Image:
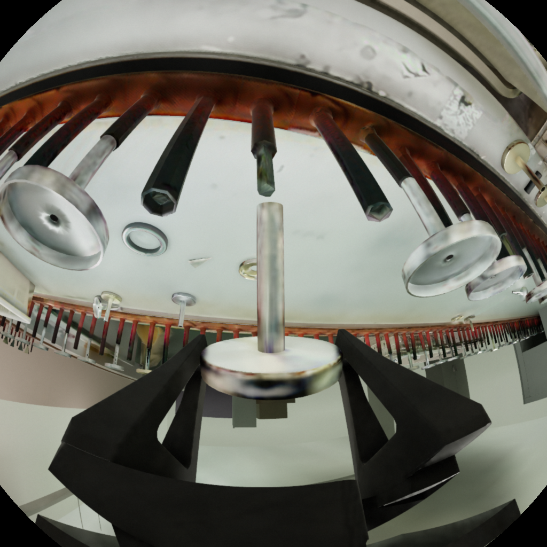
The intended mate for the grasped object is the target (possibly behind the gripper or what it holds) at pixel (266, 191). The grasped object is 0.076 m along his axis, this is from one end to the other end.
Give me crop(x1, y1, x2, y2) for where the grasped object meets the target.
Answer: crop(220, 130, 340, 250)
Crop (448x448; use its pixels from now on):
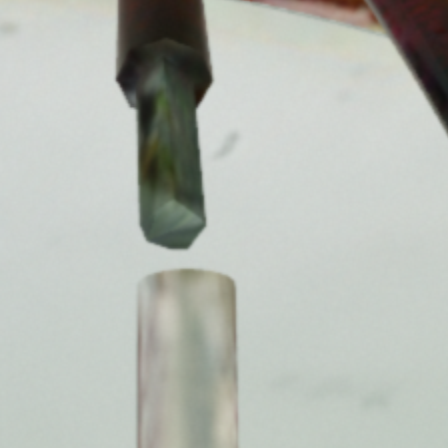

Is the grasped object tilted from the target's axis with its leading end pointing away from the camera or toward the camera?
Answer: Toward

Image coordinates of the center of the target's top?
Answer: [172, 229]

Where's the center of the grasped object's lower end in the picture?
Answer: [186, 285]

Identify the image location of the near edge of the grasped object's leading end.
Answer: [186, 268]

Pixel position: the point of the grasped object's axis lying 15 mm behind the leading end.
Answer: [187, 400]

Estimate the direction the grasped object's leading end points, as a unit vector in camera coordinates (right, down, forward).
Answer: [-0.01, -1.00, 0.05]

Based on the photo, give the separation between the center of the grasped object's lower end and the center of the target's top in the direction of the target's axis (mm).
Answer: 10.2 mm

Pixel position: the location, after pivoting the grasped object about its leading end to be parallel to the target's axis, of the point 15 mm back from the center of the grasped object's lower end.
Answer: [188, 373]

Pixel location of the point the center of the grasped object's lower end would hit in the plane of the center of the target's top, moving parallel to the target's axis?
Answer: [185, 234]
